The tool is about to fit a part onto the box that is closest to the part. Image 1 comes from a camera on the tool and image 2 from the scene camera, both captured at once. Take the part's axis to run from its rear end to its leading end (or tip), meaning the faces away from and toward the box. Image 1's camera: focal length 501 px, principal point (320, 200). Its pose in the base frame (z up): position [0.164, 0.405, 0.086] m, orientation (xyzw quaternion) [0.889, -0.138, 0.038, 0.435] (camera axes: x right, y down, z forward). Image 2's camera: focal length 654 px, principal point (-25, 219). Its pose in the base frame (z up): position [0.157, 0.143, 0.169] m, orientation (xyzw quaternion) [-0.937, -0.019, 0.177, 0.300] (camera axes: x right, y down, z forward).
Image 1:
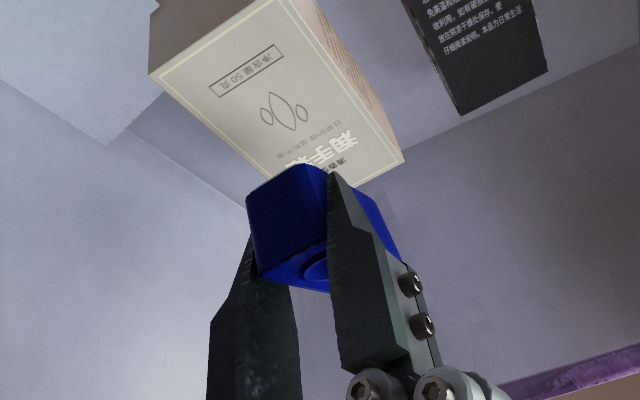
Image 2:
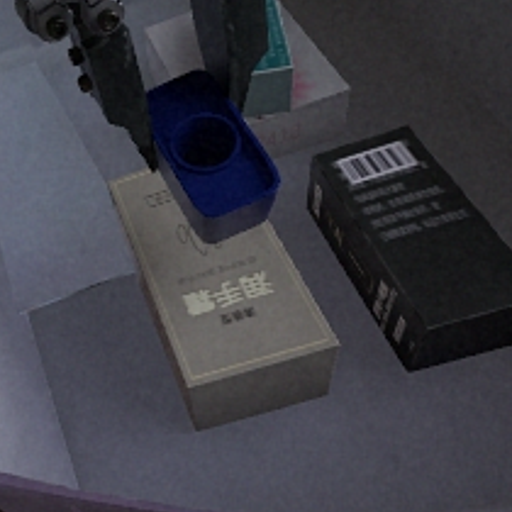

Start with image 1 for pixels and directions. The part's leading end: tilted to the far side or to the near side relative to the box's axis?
near side

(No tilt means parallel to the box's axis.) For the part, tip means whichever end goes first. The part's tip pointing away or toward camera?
toward

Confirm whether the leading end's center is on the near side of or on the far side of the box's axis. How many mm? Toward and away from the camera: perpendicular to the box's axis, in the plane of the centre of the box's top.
near side, 4.3 mm

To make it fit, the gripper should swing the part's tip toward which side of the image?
Right

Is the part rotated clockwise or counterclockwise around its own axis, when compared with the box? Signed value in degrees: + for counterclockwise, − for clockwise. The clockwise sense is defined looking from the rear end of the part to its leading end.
+7

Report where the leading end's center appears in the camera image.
(314, 198)

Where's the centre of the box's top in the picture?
(295, 125)

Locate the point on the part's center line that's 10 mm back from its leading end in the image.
(324, 226)

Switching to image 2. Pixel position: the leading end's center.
(203, 177)

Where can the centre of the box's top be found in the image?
(207, 250)

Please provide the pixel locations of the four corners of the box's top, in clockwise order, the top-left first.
(107, 180), (224, 140), (339, 343), (185, 386)

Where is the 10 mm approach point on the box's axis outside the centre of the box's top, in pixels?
(205, 235)

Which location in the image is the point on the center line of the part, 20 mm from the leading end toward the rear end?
(204, 146)

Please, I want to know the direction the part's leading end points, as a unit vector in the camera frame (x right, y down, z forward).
[0.28, 0.41, 0.87]

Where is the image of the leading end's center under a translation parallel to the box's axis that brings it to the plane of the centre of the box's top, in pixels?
(208, 240)

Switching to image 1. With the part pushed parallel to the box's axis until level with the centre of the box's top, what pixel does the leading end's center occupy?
(295, 116)

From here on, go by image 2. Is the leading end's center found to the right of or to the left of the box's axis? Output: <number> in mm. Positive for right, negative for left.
+0.9

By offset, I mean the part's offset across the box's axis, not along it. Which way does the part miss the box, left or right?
right

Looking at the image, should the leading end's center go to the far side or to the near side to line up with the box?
near side

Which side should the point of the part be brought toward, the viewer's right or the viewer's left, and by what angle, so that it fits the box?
The viewer's right, 3°

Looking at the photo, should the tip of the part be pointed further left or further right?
It should be pointed further right.
